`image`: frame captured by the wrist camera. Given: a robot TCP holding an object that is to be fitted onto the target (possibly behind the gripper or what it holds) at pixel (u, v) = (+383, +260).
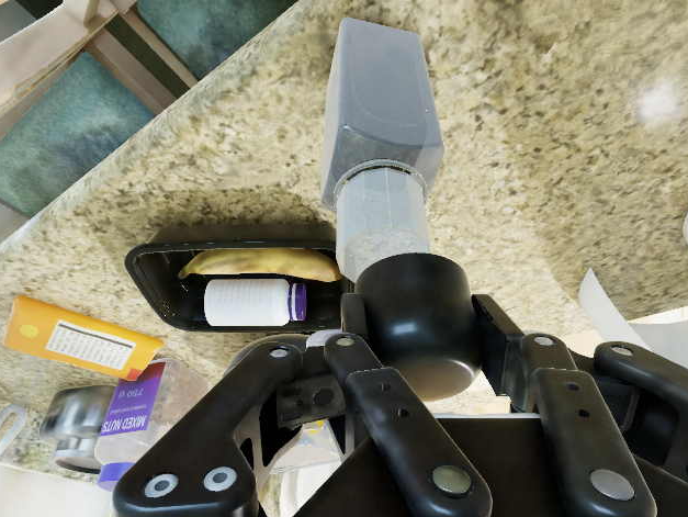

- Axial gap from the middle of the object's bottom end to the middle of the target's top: 13 mm
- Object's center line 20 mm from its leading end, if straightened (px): (414, 331)
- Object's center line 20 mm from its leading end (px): (414, 331)

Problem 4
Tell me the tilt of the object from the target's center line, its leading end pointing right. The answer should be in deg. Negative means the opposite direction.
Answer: 1
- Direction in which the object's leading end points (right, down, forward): [0.04, -0.79, 0.61]
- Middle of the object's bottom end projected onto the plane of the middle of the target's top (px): (407, 265)
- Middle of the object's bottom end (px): (410, 289)

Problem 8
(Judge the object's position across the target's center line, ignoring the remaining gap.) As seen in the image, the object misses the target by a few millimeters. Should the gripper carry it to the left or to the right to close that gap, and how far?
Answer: To the left, 10 mm

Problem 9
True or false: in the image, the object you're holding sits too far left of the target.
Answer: False

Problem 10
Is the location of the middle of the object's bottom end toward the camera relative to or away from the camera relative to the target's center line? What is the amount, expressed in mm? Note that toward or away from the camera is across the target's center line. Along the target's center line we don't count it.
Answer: 5 mm away
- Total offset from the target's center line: 11 mm
